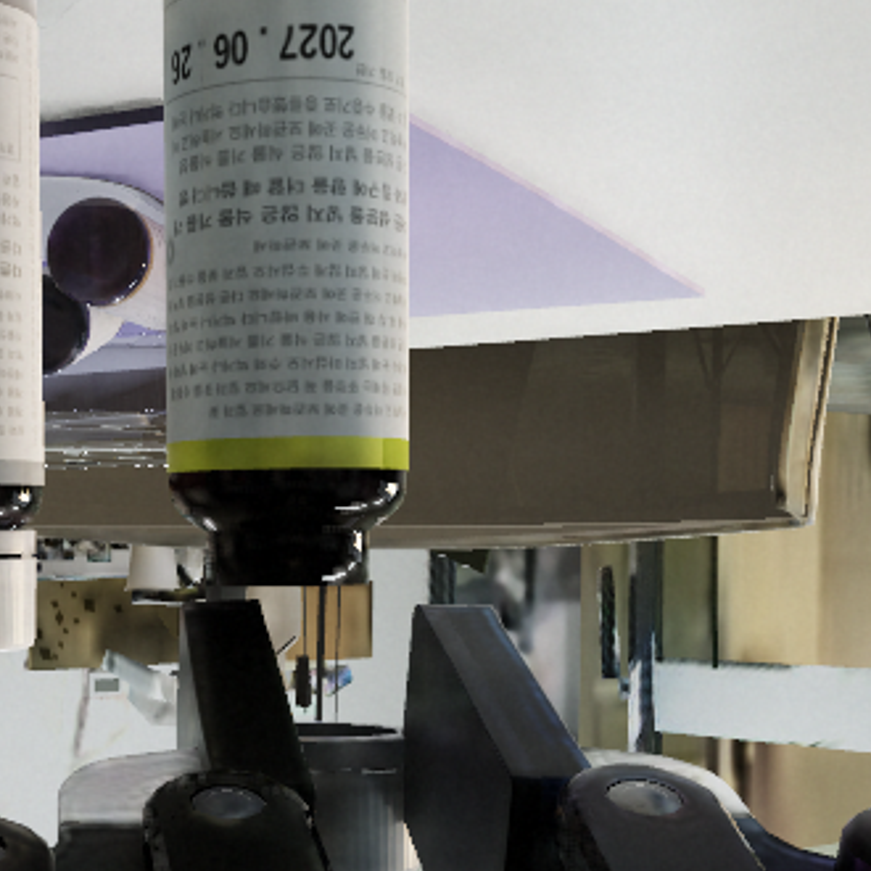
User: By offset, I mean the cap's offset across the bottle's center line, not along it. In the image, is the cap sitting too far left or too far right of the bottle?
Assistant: Right
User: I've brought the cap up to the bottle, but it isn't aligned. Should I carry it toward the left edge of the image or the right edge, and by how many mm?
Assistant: The left edge, 2.7 mm
